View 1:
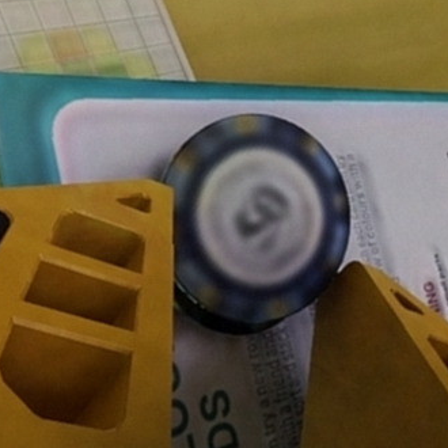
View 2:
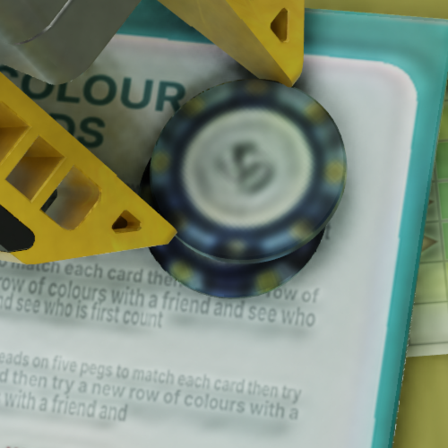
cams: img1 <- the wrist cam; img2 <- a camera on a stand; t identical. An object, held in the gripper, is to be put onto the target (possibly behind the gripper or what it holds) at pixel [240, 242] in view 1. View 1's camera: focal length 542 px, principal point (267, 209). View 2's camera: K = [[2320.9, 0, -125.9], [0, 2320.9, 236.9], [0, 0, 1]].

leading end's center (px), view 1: (255, 217)
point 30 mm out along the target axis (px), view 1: (322, 211)
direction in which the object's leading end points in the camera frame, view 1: [-0.39, 0.05, 0.92]
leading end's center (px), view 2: (248, 173)
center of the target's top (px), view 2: (232, 203)
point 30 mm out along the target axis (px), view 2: (231, 177)
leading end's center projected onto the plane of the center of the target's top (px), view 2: (248, 185)
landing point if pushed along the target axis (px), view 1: (221, 232)
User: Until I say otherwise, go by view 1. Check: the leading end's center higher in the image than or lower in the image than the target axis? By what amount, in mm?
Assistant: 4 mm higher
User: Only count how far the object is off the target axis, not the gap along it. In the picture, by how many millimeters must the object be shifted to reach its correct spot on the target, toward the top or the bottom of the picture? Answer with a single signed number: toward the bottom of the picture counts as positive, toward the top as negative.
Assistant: +4 mm
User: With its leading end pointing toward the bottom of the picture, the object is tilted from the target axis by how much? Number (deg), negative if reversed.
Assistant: -7
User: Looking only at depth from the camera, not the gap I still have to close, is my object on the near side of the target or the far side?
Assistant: It's on the near side.
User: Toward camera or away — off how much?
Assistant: 3 mm toward the camera.
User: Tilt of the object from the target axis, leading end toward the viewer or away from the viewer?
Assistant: away
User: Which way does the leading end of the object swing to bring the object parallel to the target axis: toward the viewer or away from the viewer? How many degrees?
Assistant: 12 deg toward
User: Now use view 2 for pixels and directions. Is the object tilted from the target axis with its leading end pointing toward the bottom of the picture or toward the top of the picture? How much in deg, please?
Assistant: 12 deg down
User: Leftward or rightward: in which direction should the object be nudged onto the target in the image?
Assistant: Leftward
